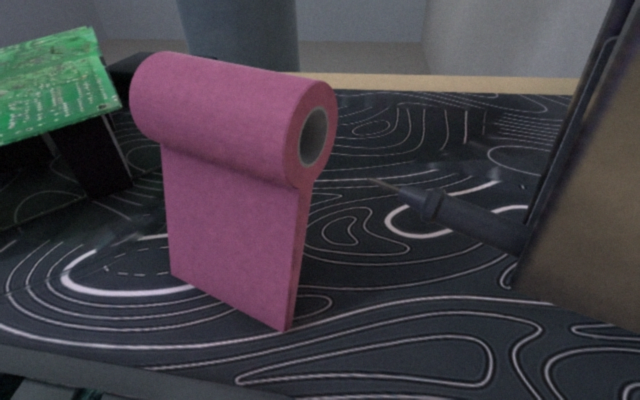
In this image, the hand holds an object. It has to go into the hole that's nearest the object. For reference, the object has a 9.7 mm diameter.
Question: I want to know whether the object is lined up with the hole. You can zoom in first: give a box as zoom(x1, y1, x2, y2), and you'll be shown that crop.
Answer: zoom(240, 30, 560, 350)
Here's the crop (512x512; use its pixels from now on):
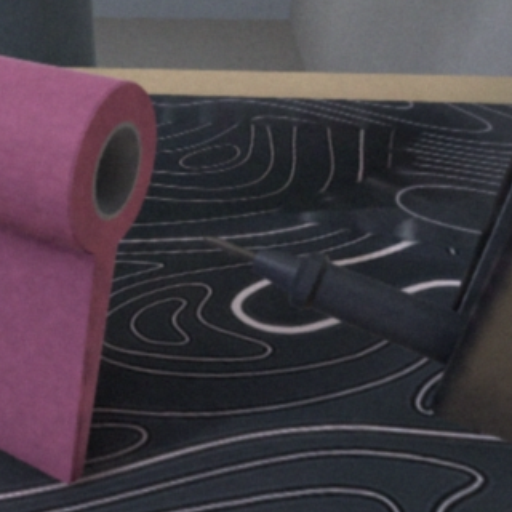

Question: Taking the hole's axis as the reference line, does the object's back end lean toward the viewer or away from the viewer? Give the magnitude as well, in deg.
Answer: away, 4°

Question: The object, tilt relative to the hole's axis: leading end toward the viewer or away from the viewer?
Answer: toward

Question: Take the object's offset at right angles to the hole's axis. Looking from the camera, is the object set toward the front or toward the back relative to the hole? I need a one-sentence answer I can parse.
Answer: It is set toward the back.

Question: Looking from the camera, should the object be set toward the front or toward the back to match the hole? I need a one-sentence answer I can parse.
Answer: It should be set toward the front.

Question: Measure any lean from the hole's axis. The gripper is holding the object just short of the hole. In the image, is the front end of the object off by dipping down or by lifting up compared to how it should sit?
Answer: up

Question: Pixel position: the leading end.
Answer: (201, 236)

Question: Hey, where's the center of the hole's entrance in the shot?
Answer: (118, 172)

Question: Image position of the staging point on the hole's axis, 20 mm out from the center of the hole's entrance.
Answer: (226, 200)

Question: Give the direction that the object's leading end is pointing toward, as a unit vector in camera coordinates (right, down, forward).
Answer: [-0.87, -0.39, 0.30]

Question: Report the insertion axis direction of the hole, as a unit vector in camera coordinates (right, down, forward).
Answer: [-0.88, -0.30, 0.38]

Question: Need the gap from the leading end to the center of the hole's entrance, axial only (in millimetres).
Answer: 16 mm

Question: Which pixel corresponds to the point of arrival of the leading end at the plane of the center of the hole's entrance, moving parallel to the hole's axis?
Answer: (118, 211)
